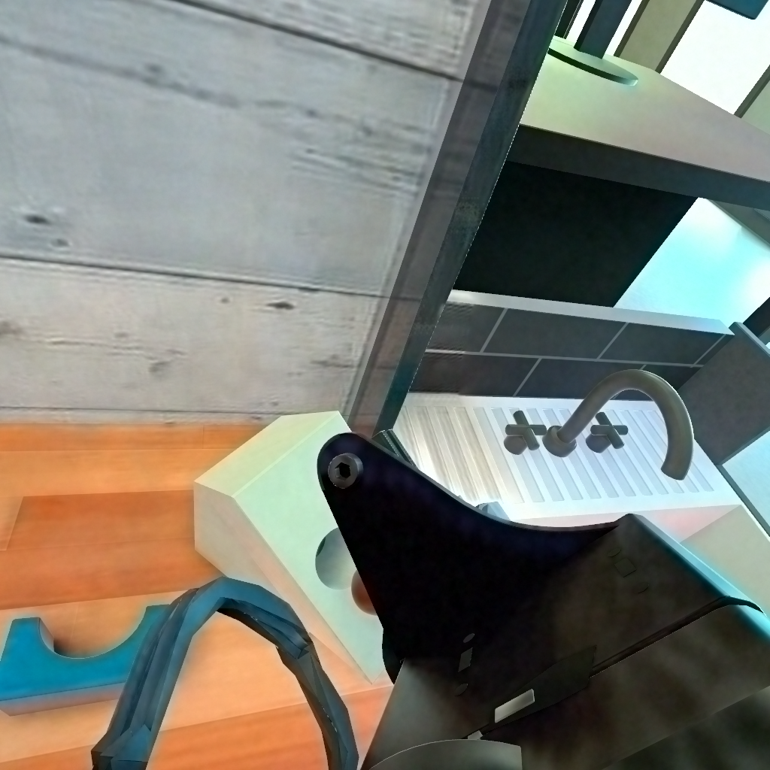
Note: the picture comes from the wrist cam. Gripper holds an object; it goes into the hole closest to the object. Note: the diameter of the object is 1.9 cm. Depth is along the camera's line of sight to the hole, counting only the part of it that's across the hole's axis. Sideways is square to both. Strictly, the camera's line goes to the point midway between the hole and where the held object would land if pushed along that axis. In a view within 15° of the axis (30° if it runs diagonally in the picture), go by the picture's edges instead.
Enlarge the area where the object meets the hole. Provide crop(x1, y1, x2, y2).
crop(240, 510, 420, 690)
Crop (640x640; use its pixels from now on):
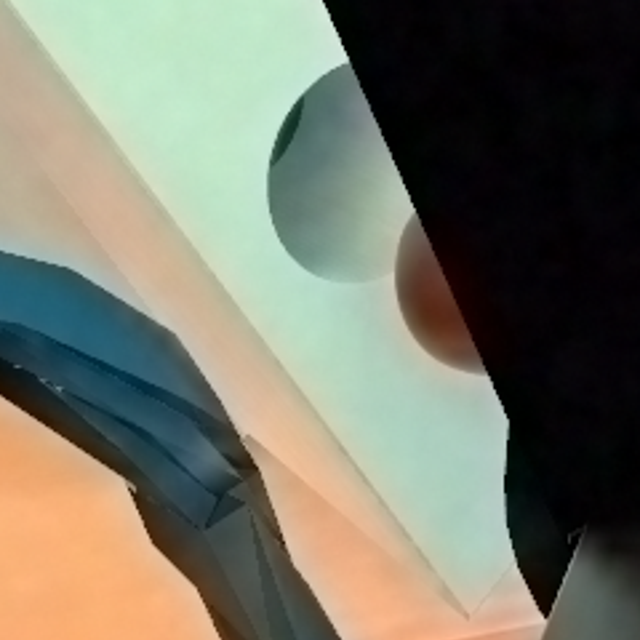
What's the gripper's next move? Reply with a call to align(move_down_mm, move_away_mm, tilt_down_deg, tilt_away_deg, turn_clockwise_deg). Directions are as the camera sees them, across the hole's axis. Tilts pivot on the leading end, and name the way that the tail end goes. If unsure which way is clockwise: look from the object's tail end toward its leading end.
align(-6.1, -6.0, 23, -6, 0)
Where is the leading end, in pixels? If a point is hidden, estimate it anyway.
(445, 278)
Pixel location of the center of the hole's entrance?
(366, 168)
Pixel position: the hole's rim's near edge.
(281, 125)
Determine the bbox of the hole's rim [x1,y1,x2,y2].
[267, 56, 459, 283]
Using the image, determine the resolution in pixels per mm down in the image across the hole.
9.8
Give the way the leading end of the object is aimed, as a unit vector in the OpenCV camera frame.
[-0.73, 0.36, 0.59]
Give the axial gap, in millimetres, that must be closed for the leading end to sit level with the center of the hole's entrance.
13 mm
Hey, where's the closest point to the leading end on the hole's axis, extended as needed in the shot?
(427, 197)
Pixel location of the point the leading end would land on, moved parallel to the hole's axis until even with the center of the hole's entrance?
(383, 245)
